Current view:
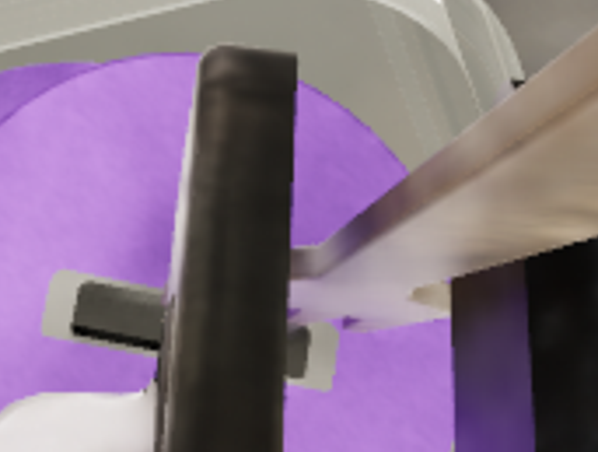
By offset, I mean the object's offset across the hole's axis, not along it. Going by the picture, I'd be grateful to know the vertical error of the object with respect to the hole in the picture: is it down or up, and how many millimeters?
Up, 2.3 mm
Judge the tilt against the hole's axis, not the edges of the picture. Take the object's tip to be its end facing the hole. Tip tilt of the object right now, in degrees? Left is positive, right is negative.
-5°
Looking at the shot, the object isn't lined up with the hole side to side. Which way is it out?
Right
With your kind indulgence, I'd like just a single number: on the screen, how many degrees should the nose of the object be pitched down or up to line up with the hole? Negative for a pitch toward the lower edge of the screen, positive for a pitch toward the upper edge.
-4°
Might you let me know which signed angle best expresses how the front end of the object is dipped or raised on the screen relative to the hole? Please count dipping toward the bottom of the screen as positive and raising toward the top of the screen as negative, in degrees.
-4°
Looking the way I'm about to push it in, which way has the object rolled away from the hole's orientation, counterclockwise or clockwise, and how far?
Counterclockwise, 3°.
